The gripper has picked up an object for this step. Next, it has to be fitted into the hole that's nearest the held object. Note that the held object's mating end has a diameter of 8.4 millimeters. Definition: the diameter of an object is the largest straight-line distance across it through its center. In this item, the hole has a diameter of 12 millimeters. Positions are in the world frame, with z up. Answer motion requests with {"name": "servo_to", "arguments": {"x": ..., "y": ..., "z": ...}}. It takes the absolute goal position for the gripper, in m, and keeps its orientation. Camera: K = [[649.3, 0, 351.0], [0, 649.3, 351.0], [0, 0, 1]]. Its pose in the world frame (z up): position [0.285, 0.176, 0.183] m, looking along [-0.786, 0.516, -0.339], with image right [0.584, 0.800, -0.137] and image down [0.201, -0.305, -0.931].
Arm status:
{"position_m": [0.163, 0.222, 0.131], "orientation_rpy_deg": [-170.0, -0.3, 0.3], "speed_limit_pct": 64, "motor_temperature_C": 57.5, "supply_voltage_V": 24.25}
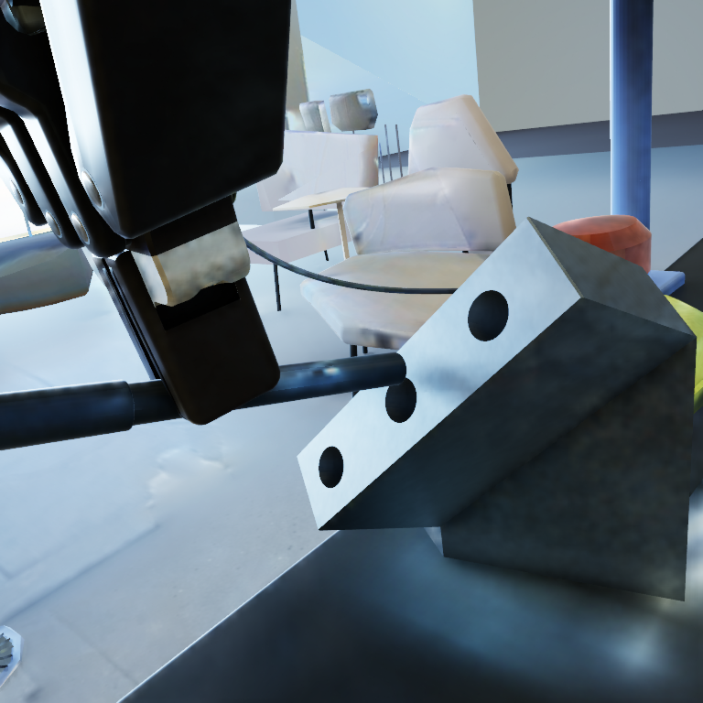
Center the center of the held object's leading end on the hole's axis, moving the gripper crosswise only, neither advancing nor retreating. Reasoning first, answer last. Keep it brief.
Now at [0.163, 0.222, 0.131]
Move by [0.000, -0.004, -0.007]
x: 0.163 + 0.000 = 0.163
y: 0.222 - 0.004 = 0.218
z: 0.131 - 0.007 = 0.124
Answer: {"name": "servo_to", "arguments": {"x": 0.163, "y": 0.218, "z": 0.124}}
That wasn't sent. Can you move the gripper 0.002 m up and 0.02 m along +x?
{"name": "servo_to", "arguments": {"x": 0.183, "y": 0.222, "z": 0.133}}
